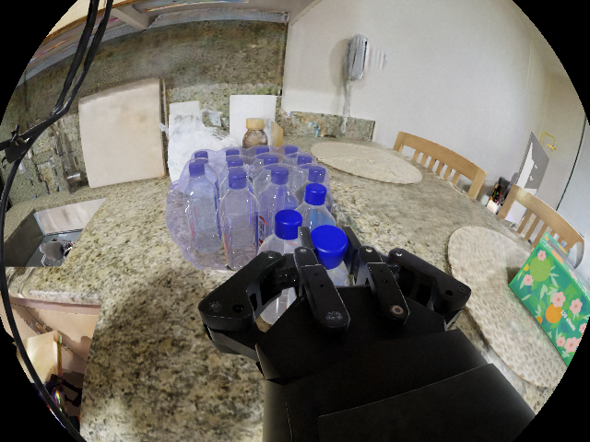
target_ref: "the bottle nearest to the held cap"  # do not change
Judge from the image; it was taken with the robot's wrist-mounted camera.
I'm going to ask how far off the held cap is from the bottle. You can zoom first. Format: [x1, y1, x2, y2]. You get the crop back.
[270, 200, 370, 300]
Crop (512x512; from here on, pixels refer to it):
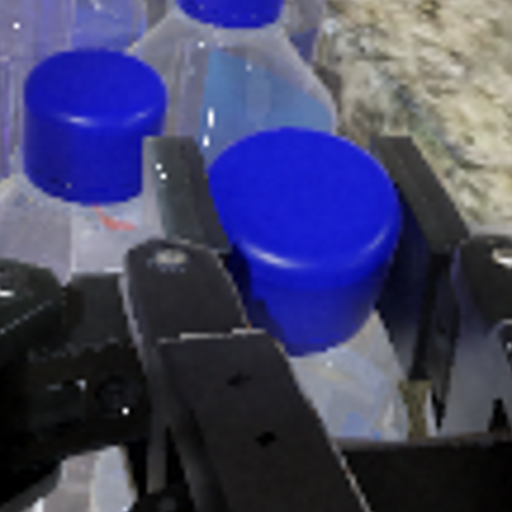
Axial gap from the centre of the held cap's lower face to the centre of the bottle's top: 0.0074 m
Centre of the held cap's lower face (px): (284, 277)
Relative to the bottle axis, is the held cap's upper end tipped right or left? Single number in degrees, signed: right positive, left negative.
0
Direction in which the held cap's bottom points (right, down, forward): [-0.03, 0.71, 0.71]
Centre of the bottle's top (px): (338, 332)
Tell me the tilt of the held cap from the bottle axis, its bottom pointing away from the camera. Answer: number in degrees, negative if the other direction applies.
11
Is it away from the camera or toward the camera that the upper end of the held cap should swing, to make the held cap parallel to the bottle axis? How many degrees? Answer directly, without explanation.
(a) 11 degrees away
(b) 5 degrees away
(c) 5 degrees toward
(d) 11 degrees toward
a
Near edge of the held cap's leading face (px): (260, 354)
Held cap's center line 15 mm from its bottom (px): (298, 215)
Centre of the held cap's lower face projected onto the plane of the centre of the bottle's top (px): (275, 311)
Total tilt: 11 degrees
